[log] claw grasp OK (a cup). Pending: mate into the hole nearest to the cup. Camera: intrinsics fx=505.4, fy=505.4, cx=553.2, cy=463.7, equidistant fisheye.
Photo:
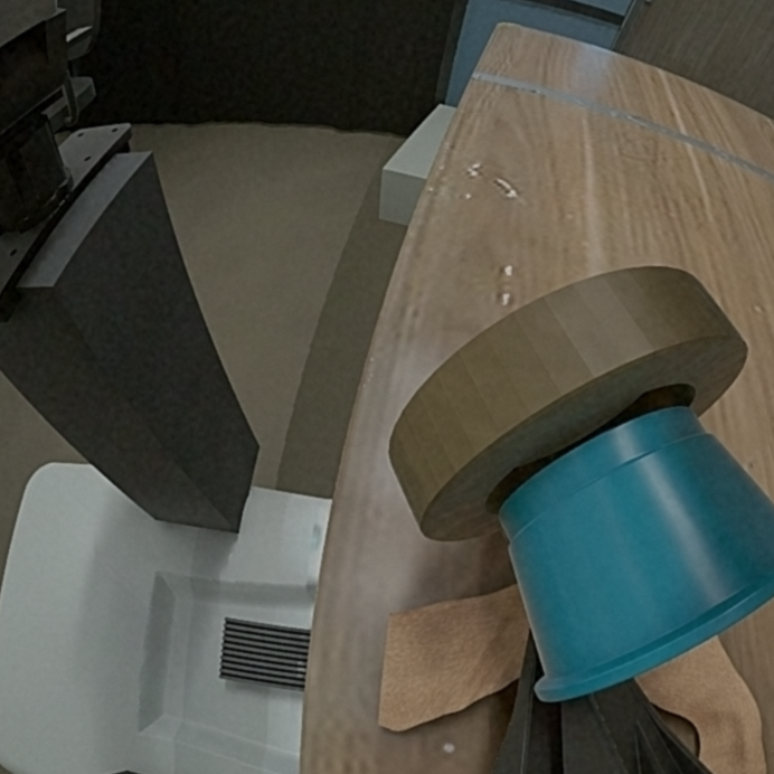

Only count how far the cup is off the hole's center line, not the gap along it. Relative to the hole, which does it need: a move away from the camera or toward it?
away
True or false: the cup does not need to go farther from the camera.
False
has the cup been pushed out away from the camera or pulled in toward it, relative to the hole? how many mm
pulled in toward the camera, 3.2 mm
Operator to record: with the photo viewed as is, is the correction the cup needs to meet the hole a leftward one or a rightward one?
Rightward
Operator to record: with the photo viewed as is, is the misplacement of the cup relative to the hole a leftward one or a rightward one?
Leftward
